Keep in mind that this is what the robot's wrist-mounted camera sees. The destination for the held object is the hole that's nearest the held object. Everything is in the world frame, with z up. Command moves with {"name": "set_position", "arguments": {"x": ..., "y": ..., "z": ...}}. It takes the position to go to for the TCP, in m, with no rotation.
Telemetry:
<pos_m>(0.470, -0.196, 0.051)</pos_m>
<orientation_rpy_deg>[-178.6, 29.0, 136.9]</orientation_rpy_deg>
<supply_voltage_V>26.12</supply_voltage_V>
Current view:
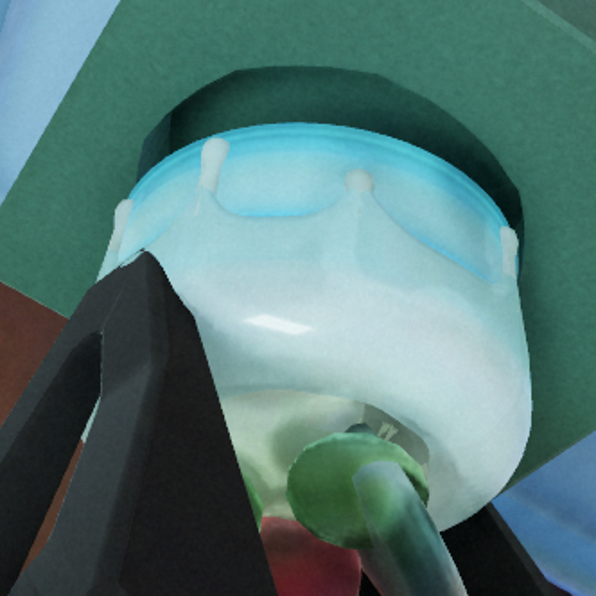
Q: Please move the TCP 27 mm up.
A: {"name": "set_position", "arguments": {"x": 0.470, "y": -0.196, "z": 0.078}}
